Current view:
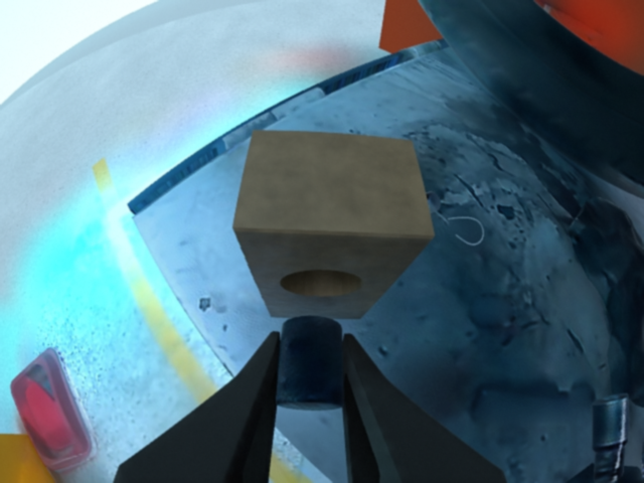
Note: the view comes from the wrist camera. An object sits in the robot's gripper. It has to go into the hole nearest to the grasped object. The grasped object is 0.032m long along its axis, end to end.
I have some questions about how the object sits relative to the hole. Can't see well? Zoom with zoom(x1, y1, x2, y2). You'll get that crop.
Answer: zoom(220, 263, 440, 483)
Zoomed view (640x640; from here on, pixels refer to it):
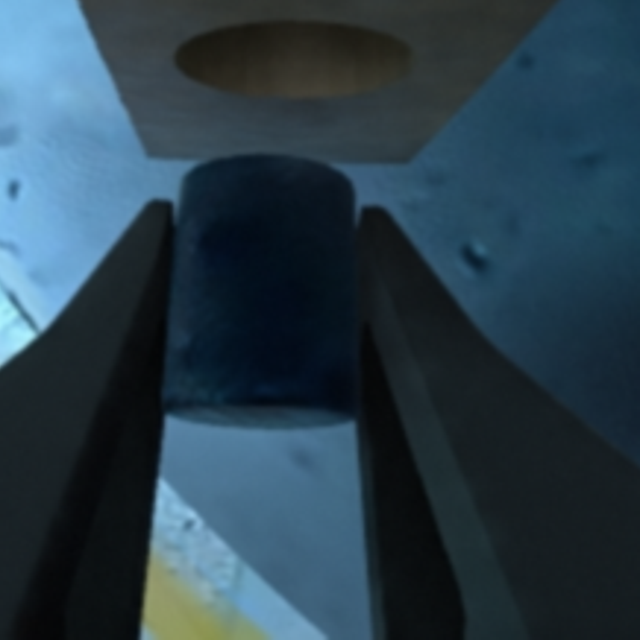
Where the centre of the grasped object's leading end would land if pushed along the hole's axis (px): [268, 108]

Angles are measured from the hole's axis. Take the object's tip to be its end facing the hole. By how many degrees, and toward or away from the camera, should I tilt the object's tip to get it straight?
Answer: 13 degrees, toward the camera.

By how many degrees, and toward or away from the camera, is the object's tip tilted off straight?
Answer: 13 degrees, away from the camera.

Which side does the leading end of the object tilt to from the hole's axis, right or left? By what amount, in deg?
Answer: 1° right
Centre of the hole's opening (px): [295, 65]

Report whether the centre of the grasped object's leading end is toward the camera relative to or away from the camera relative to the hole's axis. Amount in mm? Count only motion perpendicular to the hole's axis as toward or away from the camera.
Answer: 19.6 mm away
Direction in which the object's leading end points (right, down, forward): [0.01, -0.76, 0.65]

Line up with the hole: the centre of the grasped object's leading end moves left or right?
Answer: Right

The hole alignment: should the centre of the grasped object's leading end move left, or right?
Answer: Right
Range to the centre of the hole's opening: 9.9 cm
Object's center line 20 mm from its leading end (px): [262, 330]
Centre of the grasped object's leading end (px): [267, 189]
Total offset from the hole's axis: 19.8 mm
